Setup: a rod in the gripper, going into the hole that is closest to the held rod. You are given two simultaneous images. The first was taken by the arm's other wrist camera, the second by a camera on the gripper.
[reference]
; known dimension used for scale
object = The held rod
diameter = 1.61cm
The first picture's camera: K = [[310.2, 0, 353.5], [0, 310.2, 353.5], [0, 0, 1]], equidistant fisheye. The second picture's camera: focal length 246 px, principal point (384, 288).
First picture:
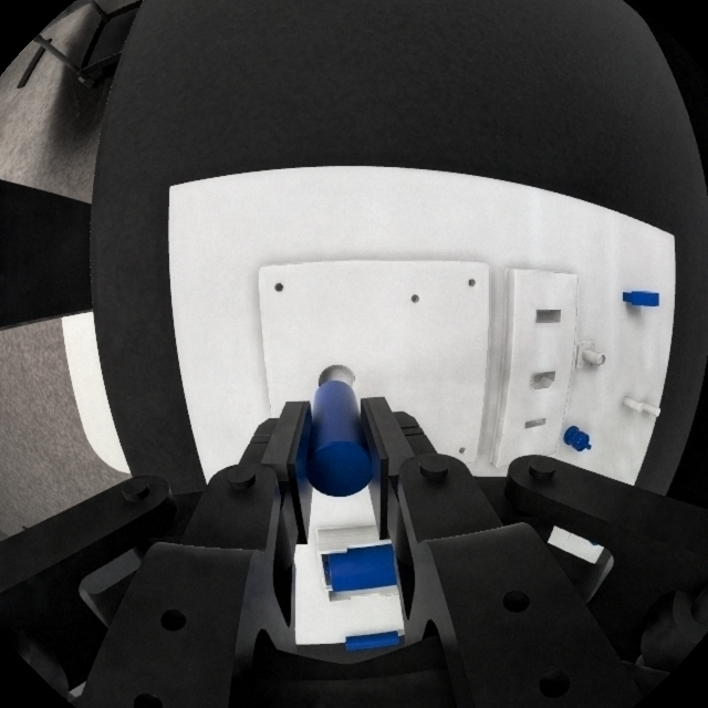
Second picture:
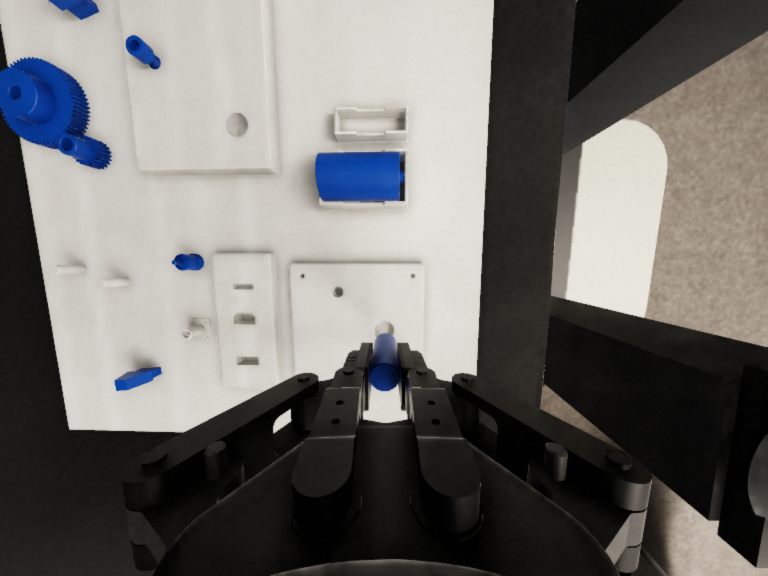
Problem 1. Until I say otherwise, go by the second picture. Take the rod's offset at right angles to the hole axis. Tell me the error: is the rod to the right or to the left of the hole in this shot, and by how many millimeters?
To the right, 2.4 millimeters
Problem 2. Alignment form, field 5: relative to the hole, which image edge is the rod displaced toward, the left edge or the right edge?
Right edge
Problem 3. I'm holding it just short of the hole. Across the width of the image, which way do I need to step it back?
To the left.
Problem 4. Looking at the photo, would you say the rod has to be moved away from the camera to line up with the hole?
No
